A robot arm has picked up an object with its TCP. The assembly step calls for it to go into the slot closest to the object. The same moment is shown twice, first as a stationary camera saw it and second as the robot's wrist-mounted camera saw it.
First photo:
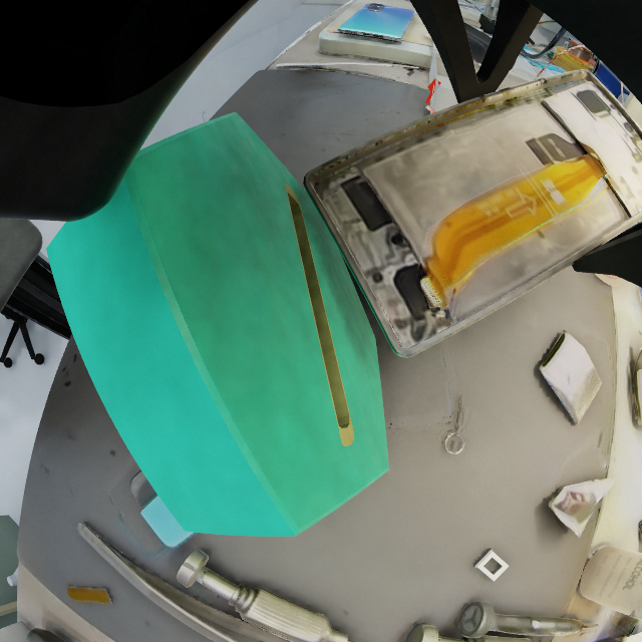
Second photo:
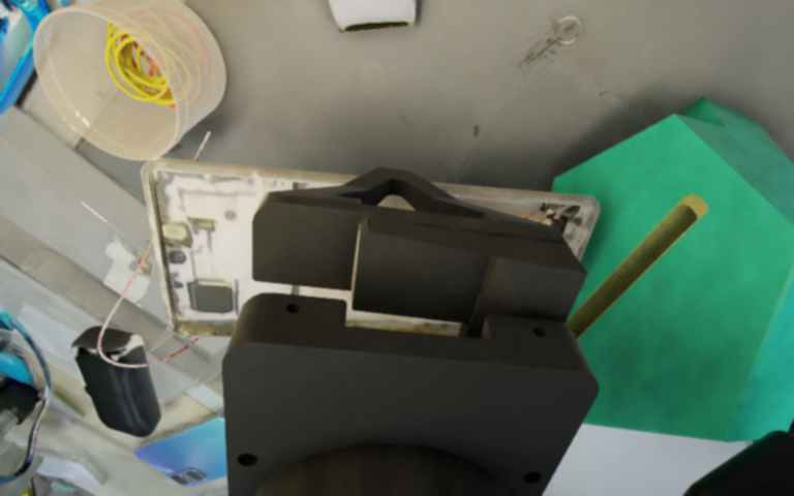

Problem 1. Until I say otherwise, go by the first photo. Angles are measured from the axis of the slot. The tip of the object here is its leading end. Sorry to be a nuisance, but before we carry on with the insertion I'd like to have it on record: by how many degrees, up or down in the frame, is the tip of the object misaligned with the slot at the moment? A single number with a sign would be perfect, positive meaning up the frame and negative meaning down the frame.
-5.5°

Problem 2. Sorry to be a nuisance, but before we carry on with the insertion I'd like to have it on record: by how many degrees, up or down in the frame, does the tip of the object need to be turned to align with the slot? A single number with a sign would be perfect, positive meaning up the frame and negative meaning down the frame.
+5.5°

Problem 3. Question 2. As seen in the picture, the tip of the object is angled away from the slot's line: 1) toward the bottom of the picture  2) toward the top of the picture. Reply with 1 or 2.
1

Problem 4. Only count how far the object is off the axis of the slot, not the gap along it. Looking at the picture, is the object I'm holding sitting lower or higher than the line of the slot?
higher

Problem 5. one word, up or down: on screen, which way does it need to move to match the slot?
down

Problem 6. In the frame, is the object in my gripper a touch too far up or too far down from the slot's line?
up

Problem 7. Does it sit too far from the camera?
Yes.

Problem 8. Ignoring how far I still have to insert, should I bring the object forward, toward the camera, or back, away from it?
I should bring it forward.

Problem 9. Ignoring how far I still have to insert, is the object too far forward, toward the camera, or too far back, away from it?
It's too far back.

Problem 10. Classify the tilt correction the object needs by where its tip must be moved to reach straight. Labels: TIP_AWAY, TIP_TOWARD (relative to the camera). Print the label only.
TIP_AWAY
